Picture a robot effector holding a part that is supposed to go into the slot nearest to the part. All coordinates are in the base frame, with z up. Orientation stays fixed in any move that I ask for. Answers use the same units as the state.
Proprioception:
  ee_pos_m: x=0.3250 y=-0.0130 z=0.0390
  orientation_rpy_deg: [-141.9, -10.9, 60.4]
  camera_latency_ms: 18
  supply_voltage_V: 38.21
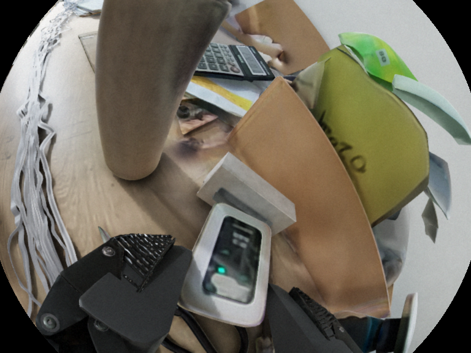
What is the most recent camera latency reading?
18 ms

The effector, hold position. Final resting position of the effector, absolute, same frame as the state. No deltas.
x=0.3250 y=-0.0130 z=0.0390
